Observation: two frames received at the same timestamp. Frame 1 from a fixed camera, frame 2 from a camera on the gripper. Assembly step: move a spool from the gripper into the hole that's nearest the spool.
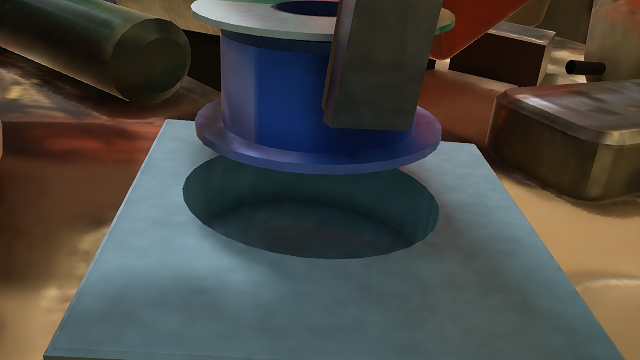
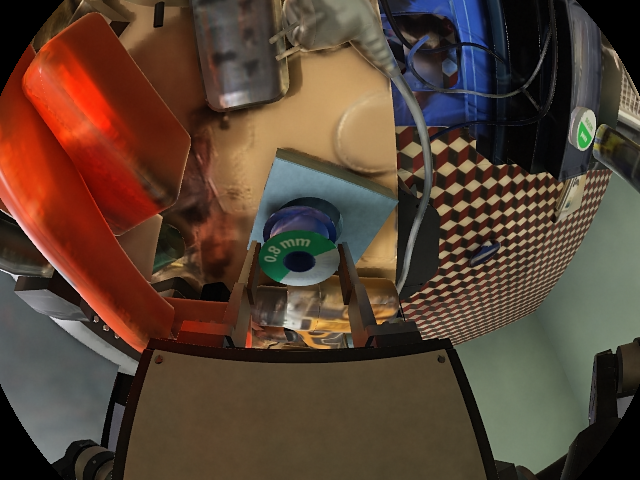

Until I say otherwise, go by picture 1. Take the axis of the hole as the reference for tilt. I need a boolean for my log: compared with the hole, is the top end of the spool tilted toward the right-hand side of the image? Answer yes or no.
no

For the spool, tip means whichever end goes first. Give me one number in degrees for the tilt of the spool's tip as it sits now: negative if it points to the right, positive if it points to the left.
-3°

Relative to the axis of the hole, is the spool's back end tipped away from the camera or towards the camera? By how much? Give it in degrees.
0 degrees

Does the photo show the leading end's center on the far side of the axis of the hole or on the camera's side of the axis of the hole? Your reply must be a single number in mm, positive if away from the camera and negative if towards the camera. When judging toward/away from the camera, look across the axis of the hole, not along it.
7.6

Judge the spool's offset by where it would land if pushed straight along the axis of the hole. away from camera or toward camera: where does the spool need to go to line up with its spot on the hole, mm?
toward camera, 7.6 mm

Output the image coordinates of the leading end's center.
[318, 127]

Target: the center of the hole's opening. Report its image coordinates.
[312, 192]

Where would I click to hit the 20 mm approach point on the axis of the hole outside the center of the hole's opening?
[321, 110]

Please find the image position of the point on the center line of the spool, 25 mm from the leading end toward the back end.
[323, 18]

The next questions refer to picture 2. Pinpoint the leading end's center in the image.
[299, 235]

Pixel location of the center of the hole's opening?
[307, 227]

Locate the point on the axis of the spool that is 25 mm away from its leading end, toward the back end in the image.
[299, 259]

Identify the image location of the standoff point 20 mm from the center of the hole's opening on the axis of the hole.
[309, 243]

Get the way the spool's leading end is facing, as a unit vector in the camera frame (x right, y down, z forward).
[-0.05, -0.69, 0.72]

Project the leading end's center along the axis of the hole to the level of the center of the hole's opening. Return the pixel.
[299, 225]

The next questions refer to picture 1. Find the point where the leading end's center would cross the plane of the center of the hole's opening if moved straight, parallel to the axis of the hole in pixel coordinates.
[313, 179]

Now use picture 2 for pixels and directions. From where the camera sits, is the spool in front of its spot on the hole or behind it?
in front

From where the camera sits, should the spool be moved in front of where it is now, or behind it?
behind
